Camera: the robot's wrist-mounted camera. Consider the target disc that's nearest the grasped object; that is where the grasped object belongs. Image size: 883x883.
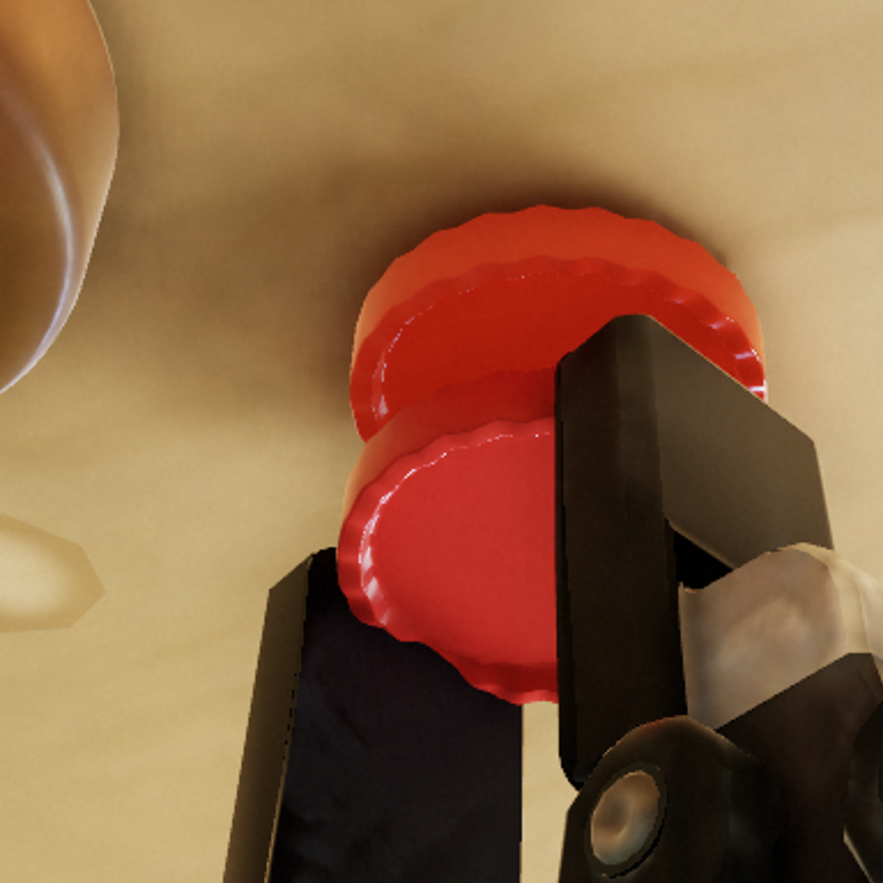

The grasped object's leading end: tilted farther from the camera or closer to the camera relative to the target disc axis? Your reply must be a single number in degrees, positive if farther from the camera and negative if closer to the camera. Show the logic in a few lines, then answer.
If it were straight, the grasped object would be seen about 52° from end-on
It's seen about 46° from end-on
Its tail end leans 52 - 46 = 6° closer to the camera, so its leading end points farther from the camera
Answer: 6
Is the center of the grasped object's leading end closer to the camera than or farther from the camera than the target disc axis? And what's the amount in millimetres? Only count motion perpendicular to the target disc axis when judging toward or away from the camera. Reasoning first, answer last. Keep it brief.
Leading end at (550, 516), target disc at (558, 409)
Gap along the axis ≈ 4.1 mm
Pushed straight on, it lands at (550, 475)
Its miss has a component of 65.7 px farther from the camera
Scale that way ≈ 8.27 px/mm
Offset = 65.7 / 8.27 = 7.9 mm
Answer: farther, 7.9 mm
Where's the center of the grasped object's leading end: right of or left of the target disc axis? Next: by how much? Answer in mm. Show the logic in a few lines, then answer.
Leading end at (550, 516), target disc at (558, 409)
Gap along the axis ≈ 4.1 mm
Pushed straight on, it lands at (550, 475)
Its miss has a component of 6.7 px left
Scale that way ≈ 12.88 px/mm
Offset = 6.7 / 12.88 = 0.5 mm
Answer: left, 0.5 mm
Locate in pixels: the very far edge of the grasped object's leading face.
(547, 648)
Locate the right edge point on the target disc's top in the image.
(768, 413)
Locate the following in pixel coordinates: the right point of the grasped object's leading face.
(753, 519)
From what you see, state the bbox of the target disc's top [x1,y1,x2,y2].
[347, 259, 767, 535]
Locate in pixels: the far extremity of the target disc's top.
(556, 536)
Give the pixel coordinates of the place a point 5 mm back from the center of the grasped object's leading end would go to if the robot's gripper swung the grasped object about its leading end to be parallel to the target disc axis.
(549, 569)
